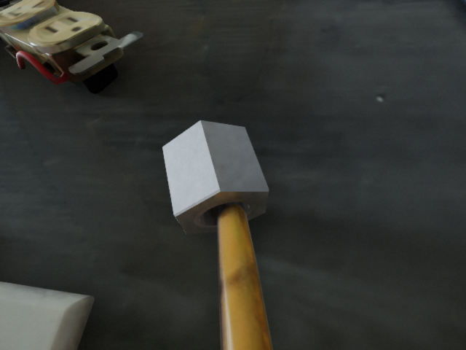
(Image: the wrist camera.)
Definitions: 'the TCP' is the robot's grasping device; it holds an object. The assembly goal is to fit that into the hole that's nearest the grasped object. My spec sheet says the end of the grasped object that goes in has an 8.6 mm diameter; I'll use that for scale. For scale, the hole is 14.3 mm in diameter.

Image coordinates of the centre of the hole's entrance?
[224, 214]
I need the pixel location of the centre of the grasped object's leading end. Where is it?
[231, 211]
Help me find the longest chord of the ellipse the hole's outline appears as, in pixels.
52
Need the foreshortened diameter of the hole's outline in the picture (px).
20
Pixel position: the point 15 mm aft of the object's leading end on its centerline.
[237, 263]
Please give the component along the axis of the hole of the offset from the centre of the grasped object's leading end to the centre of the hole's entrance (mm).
1
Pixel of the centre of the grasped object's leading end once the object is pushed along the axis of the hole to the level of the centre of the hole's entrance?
[230, 207]
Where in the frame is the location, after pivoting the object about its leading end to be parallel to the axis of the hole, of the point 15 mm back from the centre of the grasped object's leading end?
[248, 269]
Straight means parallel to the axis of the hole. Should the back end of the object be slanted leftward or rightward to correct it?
It should be slanted rightward.
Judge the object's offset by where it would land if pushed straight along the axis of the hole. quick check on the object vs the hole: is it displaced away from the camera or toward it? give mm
toward the camera, 4 mm
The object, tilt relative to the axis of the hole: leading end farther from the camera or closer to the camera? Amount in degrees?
18° farther
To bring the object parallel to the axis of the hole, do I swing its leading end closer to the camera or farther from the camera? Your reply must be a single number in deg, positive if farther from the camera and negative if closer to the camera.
-18
